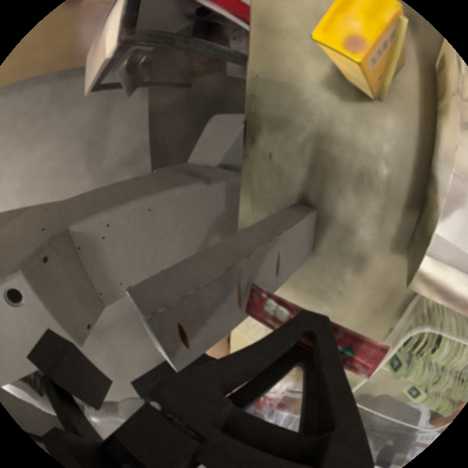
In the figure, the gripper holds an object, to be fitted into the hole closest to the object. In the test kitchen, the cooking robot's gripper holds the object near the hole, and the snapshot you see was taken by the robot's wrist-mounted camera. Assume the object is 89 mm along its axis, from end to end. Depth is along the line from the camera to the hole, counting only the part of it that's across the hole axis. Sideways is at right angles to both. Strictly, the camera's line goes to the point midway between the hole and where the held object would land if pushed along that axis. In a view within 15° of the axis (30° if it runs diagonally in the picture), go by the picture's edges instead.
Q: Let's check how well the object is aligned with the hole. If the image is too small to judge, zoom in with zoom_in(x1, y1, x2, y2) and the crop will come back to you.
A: zoom_in(180, 240, 370, 430)
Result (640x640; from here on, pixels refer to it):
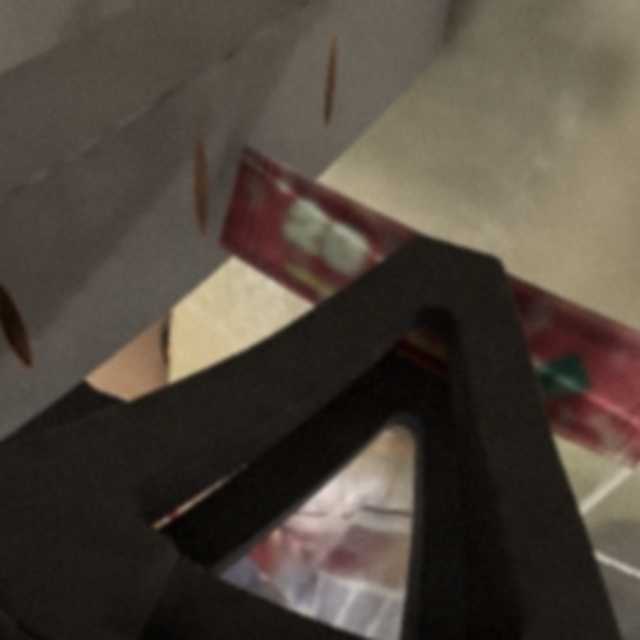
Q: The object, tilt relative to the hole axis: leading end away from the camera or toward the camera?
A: Toward
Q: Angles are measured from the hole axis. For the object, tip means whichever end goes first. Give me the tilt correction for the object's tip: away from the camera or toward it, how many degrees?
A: Away from the camera, 2°
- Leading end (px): (229, 196)
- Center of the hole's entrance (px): (201, 189)
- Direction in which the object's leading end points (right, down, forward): [-0.74, -0.29, 0.61]
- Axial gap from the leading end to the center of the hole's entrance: 5.9 mm
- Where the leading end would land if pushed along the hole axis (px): (205, 182)
